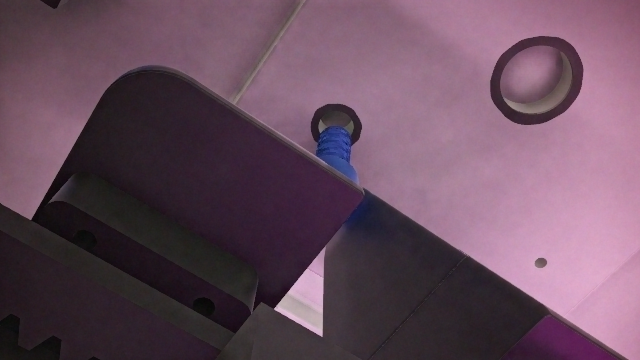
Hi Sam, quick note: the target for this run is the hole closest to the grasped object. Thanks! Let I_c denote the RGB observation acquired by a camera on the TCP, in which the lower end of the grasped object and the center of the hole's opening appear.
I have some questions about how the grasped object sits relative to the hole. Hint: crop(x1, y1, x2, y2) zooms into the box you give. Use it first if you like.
crop(290, 100, 400, 210)
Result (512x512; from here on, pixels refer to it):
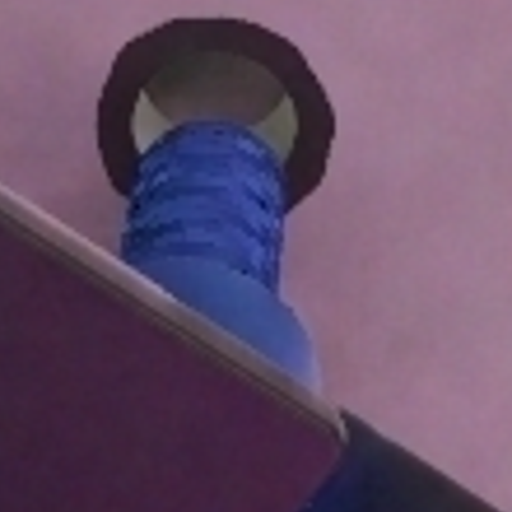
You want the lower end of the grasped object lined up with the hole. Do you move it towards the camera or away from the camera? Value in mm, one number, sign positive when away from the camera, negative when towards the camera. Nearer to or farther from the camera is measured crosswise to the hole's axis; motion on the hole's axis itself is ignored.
-3
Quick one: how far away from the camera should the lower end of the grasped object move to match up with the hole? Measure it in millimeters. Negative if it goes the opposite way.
-3
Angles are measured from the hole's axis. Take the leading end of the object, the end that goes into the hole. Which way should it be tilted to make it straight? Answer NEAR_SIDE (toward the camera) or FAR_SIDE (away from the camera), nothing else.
FAR_SIDE
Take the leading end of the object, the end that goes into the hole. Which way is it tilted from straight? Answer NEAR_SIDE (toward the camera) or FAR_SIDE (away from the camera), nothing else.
NEAR_SIDE
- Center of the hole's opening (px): (214, 128)
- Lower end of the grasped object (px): (209, 188)
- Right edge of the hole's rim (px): (297, 130)
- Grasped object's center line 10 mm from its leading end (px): (200, 278)
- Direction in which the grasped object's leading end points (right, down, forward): [0.07, -0.51, 0.86]
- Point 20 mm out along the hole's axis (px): (210, 285)
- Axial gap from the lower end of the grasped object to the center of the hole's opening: 1 mm
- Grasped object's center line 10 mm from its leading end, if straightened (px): (207, 265)
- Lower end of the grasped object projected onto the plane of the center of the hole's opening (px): (209, 180)
